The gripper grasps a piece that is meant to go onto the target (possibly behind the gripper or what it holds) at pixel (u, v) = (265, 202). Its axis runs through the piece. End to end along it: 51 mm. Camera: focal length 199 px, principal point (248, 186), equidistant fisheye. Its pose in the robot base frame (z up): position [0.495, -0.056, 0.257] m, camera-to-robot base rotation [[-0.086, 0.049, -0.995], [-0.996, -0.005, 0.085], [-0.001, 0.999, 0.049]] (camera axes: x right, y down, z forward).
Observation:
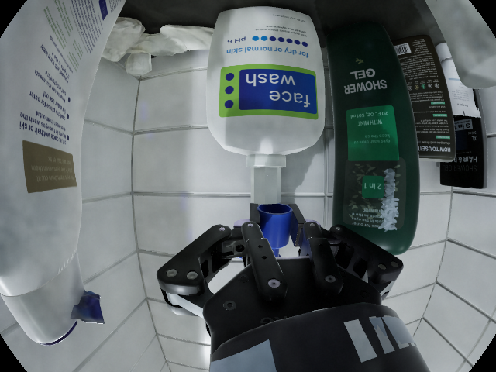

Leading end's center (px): (274, 207)
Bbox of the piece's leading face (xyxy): [256, 202, 292, 214]
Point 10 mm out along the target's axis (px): (265, 213)
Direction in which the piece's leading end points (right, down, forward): [0.03, -0.98, -0.21]
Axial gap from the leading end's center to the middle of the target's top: 4.8 mm
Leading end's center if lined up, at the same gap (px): (265, 207)
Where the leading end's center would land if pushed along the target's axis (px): (274, 202)
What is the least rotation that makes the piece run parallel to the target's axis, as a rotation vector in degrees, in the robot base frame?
[2, 9, 0]
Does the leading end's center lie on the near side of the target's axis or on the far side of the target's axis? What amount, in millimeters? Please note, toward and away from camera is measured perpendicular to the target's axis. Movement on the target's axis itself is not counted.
Unclear from this view: probably between 10.0 mm to the near side and 16.0 mm to the far side. I'd look again from closer, or from another side.
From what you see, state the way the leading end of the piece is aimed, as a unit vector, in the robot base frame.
[0.16, -0.04, -0.99]
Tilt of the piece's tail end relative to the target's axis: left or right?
Left
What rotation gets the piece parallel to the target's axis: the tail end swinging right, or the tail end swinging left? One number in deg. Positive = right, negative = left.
+3
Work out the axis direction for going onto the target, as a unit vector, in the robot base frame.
[0.00, 0.00, -1.00]
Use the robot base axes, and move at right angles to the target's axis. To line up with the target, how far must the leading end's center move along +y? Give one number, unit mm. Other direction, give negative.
+7.4
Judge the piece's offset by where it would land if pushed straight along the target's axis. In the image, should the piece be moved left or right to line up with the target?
Left
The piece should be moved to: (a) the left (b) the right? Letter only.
a
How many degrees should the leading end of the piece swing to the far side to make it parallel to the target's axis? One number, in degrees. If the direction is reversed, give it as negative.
+9
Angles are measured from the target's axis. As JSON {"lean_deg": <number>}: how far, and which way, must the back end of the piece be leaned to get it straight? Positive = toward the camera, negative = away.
{"lean_deg": 9}
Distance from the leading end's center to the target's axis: 7.4 mm
